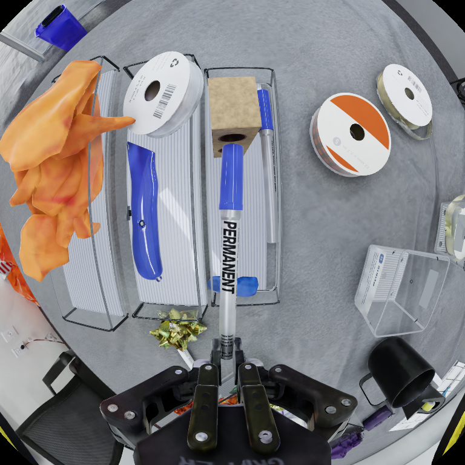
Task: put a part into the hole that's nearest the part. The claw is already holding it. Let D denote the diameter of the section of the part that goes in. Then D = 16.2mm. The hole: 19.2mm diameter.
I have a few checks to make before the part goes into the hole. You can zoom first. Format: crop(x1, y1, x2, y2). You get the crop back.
crop(200, 120, 310, 230)
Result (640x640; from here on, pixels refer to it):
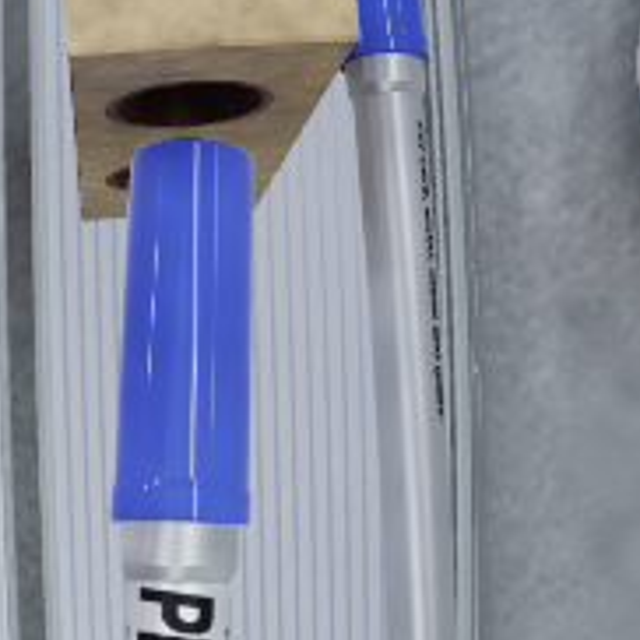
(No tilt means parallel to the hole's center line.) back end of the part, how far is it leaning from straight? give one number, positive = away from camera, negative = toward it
-6°
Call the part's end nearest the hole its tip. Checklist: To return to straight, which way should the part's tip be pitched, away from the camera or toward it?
The tip should be pitched 6° toward the camera.
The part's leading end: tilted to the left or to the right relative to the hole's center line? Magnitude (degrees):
7° right
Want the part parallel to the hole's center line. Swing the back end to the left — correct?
no
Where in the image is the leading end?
(192, 158)
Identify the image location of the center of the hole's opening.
(189, 105)
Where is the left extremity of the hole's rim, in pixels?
(114, 112)
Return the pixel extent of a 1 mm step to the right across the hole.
7.8
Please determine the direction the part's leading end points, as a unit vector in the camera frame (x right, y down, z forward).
[0.03, -1.00, -0.05]
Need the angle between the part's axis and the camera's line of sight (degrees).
70
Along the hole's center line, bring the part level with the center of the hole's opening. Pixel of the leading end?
(187, 105)
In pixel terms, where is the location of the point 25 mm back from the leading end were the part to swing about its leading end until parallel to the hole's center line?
(210, 349)
